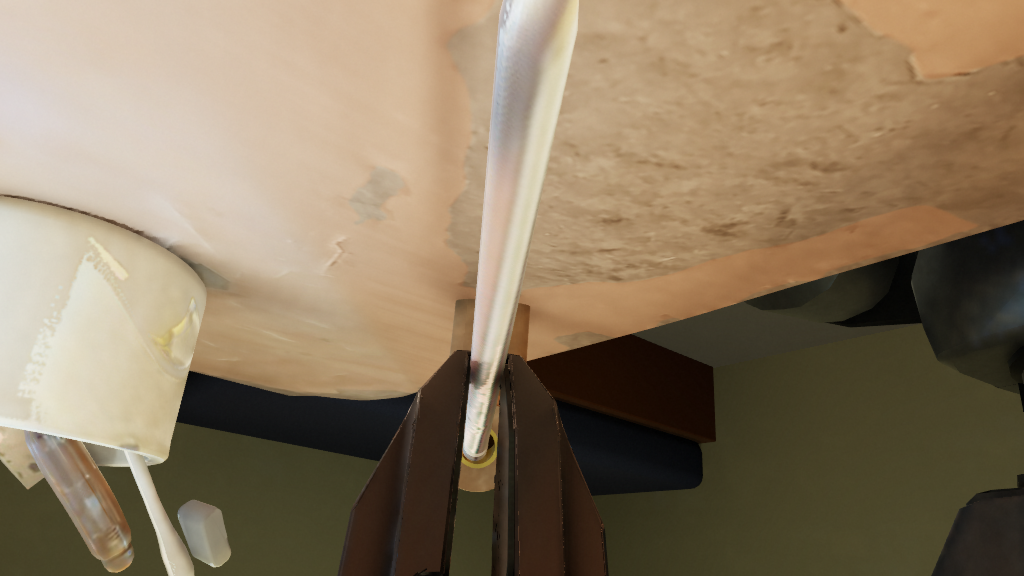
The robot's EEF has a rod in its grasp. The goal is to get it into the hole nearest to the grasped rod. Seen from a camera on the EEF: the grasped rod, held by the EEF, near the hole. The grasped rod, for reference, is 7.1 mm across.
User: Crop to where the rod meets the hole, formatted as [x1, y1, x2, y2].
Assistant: [430, 400, 540, 510]
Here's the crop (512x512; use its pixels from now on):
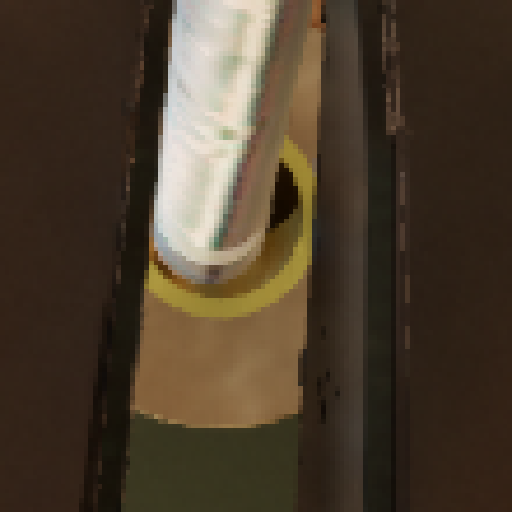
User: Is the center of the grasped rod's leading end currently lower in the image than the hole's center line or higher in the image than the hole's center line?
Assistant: higher
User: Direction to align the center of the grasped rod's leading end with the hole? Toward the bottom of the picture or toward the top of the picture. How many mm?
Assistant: down, 1.5 mm
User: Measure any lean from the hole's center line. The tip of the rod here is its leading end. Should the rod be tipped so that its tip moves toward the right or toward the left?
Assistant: Its tip should move toward the right.
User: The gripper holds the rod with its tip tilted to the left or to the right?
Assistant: The tip is tilted to the left.
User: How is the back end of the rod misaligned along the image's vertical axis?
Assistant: Tilted up
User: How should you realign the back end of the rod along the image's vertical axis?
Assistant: Tilt it down
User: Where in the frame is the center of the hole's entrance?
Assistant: [219, 214]
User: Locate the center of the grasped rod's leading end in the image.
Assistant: [208, 226]
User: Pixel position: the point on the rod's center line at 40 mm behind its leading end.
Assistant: [235, 54]
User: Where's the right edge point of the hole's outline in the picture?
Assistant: [303, 214]
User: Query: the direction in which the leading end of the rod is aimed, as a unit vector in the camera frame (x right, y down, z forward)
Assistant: [-0.08, 0.43, 0.90]
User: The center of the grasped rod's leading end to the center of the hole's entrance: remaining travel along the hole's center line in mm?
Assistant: Can't tell exactly from nearly end-on: probably 0 to 17 mm. A look from the side would settle it.
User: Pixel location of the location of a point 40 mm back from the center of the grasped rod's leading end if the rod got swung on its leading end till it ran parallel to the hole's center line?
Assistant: [167, 361]
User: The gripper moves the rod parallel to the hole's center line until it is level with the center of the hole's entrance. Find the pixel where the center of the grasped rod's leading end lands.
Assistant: [219, 191]
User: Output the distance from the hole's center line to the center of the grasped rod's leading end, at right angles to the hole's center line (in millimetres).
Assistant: 1.5 mm
